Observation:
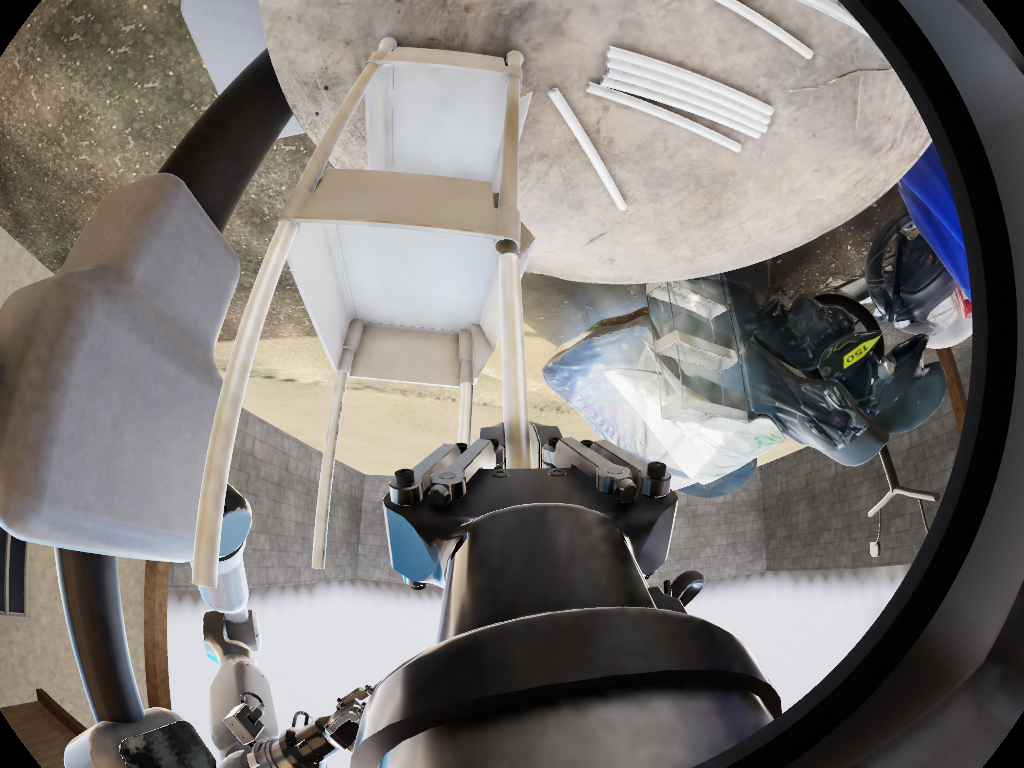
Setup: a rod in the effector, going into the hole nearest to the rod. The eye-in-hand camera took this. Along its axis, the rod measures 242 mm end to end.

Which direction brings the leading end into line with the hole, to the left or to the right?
left
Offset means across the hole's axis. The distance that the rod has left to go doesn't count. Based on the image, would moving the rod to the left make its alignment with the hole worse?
No
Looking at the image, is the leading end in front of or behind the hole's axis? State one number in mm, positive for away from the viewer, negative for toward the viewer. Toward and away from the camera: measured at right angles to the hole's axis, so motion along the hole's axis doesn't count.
+9.7
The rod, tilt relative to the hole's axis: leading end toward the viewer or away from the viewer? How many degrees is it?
away, 1 degree
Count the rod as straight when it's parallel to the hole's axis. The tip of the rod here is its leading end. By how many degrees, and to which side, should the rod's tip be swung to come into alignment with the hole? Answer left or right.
3 degrees, right
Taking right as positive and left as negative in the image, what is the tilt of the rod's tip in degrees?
-3°
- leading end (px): (509, 259)
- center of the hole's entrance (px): (506, 246)
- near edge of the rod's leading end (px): (509, 252)
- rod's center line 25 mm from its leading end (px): (510, 288)
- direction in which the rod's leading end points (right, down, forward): [-0.04, -0.92, 0.40]
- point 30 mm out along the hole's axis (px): (505, 281)
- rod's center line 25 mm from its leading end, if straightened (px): (508, 288)
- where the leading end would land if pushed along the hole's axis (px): (509, 255)
